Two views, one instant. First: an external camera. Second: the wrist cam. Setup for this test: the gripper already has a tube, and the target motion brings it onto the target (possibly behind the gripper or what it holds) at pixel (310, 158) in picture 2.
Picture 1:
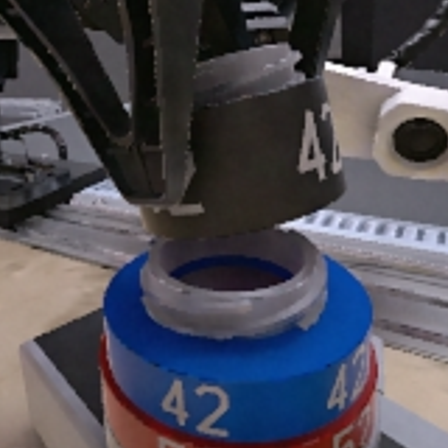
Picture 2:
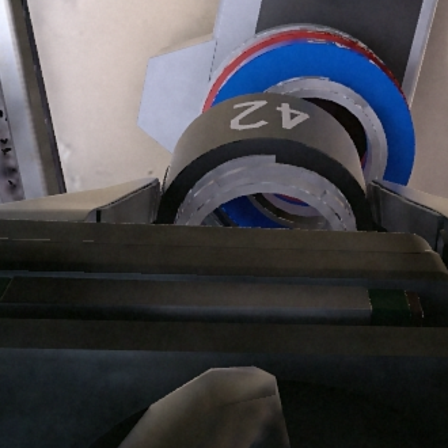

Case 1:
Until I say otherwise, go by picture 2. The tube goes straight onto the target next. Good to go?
No. Tilt the tube's tail end 13 degrees nearer to the camera, pivoting on its leading end. Move the tube 12.3 mm to the right and 3.2 mm nearer to the camera. Then guide it straight on.
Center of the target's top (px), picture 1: [229, 252]
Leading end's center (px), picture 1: [240, 203]
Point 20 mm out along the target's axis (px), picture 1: [226, 169]
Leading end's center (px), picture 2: [265, 180]
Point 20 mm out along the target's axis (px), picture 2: [314, 178]
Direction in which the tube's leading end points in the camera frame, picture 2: [-0.05, -0.42, 0.91]
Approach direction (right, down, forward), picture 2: [-0.05, -0.21, 0.98]
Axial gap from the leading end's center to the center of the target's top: 7.2 mm
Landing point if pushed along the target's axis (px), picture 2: [265, 173]
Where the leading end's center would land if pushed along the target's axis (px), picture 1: [241, 230]
